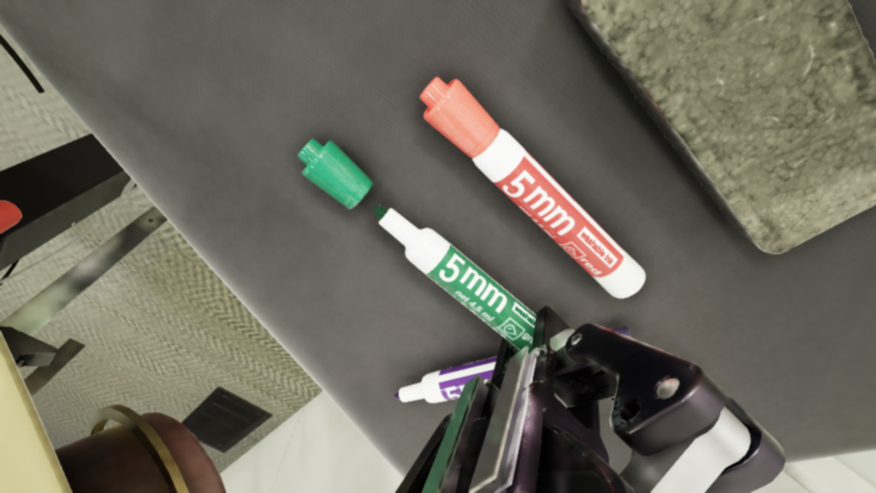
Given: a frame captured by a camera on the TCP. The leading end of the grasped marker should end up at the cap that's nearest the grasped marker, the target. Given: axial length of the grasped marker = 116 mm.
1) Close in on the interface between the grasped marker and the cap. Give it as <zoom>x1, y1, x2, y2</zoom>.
<zoom>320, 160, 440, 280</zoom>
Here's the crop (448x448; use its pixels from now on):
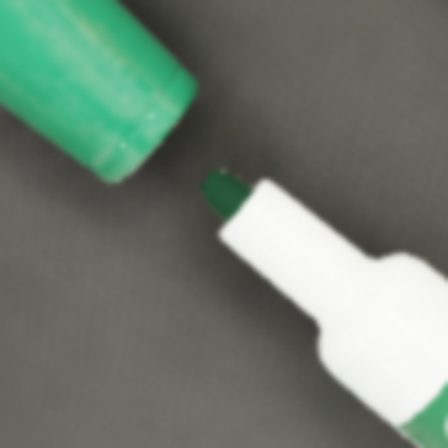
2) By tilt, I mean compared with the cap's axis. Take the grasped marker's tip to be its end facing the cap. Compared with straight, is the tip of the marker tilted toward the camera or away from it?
The tip is tilted 9° away from the camera.
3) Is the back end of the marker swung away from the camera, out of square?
No
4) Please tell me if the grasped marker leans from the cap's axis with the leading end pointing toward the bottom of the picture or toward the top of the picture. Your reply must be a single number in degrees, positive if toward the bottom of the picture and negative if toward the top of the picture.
1
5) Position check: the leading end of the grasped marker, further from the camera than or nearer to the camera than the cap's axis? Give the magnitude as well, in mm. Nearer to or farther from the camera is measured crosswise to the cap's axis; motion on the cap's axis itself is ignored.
Hard to tell from this view: somewhere between 8.0 mm nearer and 3.0 mm further. I'd look again from closer, or from another side.
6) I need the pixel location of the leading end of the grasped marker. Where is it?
(206, 177)
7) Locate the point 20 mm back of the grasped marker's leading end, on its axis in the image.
(341, 288)
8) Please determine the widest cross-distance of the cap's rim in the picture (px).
118
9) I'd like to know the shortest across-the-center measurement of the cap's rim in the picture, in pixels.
16
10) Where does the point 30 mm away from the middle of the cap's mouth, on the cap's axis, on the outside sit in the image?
(345, 297)
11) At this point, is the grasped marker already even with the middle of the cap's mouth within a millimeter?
No
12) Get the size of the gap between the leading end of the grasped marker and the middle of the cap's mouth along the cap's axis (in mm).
7.1
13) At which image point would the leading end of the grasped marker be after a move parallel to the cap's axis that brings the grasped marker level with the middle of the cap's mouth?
(158, 136)
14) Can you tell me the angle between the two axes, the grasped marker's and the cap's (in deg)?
9
